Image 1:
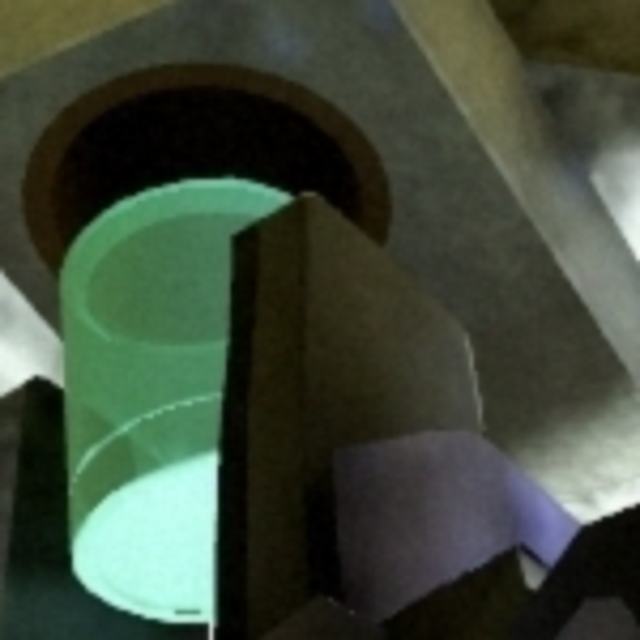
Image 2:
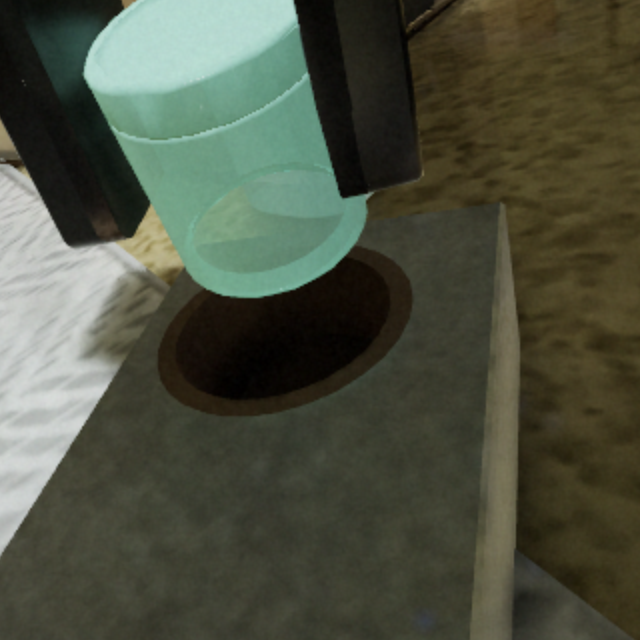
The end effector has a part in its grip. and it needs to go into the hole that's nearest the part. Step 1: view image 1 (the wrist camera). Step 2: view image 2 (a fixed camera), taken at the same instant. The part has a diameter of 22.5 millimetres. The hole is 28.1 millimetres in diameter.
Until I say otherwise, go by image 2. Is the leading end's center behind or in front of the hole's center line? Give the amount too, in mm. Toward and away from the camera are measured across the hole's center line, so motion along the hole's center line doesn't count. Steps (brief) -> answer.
Image 2: leading end at (271, 227), hole at (277, 319)
Image 1: leading end at (196, 266), hole at (207, 209)
Let g be the gap along the axis, d the offset away from image 2's camera, and s the offset to the right in image 2
s ≈ 3.2 mm
In image 2 it looks 10.4 mm out along the axis: 0.82 g + 0.57 d - 0.01 s = 10.4
In image 1 it looks -0.4 mm across the axis (right is positive): -0.89 d + 0.45 s = -0.4
Solving: g = 11.3 mm, d = 2.1 mm
Answer: Behind, 2.1 mm
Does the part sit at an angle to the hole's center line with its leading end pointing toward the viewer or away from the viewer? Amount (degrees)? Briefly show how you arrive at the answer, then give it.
If it were straight, the part would be seen about 63° from end-on
It's seen about 51° from end-on
Its back end leans 63 - 51 = 12° toward the viewer, so its leading end points away from the viewer
Answer: Away, 12 degrees
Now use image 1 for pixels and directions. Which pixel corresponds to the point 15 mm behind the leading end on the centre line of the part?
(214, 419)
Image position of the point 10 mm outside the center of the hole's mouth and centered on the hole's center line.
(198, 289)
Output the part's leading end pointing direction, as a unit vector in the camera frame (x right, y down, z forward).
[-0.17, -0.62, 0.77]
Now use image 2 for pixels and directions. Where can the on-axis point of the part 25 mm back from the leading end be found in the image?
(196, 22)
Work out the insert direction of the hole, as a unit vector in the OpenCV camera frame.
[0.35, 0.74, 0.57]
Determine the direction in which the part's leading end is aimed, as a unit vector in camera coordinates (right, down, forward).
[0.33, 0.60, 0.73]
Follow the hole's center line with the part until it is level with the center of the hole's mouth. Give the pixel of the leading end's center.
(298, 301)
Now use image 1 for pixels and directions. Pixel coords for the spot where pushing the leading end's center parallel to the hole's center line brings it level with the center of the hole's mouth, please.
(207, 177)
